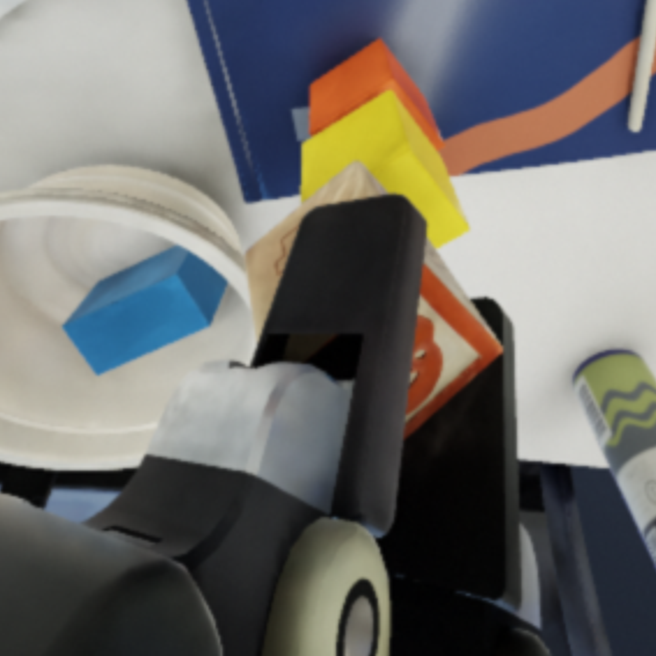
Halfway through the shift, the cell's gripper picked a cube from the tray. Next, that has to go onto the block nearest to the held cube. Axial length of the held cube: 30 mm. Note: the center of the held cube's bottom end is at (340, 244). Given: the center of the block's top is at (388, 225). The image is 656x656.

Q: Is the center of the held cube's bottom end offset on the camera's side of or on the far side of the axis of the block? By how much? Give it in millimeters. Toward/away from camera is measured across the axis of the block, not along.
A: camera's side, 5.8 mm
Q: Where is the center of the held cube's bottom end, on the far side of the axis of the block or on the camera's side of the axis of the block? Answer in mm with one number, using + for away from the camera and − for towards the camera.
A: -5.8
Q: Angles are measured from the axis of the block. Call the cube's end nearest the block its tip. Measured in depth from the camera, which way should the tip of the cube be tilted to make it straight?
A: Toward the camera
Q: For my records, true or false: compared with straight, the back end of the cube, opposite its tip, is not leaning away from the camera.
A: True
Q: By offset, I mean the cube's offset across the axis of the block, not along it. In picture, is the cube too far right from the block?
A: No
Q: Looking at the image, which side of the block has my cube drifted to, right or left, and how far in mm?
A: Left, 11.1 mm
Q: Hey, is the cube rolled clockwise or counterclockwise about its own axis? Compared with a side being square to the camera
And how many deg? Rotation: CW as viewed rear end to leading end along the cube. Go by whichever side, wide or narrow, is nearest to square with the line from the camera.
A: counterclockwise, 18°
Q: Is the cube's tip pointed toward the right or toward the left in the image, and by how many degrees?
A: Toward the left, 14°
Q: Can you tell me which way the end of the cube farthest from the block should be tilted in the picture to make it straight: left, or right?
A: Left
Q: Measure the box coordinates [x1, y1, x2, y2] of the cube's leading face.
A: [239, 155, 428, 323]
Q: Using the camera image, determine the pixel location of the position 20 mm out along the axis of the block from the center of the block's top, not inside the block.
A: (402, 300)
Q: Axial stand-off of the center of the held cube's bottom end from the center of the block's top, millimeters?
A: 9.2 mm
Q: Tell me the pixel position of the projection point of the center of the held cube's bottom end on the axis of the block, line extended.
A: (394, 256)
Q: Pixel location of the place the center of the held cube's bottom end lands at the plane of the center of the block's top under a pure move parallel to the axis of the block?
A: (338, 213)
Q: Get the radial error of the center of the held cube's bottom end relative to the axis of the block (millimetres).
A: 12.5 mm
